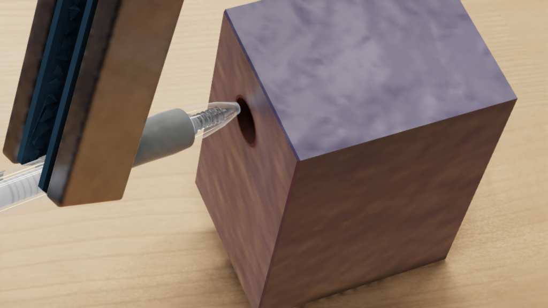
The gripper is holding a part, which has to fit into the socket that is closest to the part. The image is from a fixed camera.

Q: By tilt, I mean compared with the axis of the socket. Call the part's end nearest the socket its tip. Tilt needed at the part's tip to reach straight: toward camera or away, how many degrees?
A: Toward, 15°
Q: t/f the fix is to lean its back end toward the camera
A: false
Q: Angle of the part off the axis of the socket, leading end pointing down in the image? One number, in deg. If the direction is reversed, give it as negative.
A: -4
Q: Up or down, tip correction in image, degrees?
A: Down 4°
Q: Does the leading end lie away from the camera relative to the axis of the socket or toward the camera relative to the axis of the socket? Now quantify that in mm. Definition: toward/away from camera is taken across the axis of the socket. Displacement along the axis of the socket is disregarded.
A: 1.2 mm toward
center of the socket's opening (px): (245, 121)
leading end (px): (236, 107)
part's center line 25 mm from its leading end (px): (159, 136)
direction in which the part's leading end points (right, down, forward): [0.78, -0.31, 0.55]
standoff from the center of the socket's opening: 1.8 mm
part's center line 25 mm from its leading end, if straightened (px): (148, 131)
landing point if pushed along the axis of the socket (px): (243, 106)
